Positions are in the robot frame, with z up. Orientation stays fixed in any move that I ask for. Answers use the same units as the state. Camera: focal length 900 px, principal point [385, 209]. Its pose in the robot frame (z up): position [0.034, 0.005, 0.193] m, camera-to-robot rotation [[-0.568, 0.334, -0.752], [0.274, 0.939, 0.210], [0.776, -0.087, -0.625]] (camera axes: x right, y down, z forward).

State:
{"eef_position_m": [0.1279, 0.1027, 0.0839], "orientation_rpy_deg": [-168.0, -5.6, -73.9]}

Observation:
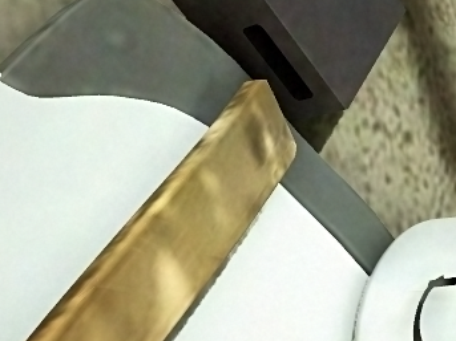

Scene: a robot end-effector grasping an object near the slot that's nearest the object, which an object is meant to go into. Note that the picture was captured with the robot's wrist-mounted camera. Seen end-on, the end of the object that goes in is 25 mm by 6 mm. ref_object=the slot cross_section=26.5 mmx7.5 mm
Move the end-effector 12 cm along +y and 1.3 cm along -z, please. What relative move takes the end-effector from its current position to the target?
[0.0000, 0.1200, -0.0130]
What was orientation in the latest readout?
[-168.0, -5.6, -73.9]
